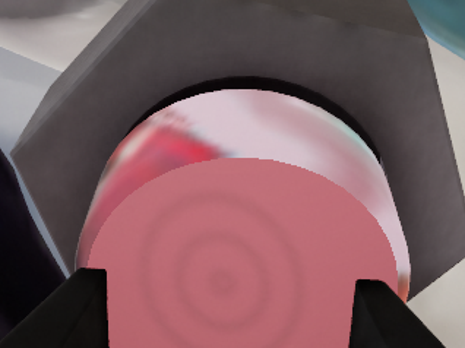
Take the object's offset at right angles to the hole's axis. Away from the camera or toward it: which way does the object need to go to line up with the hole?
away
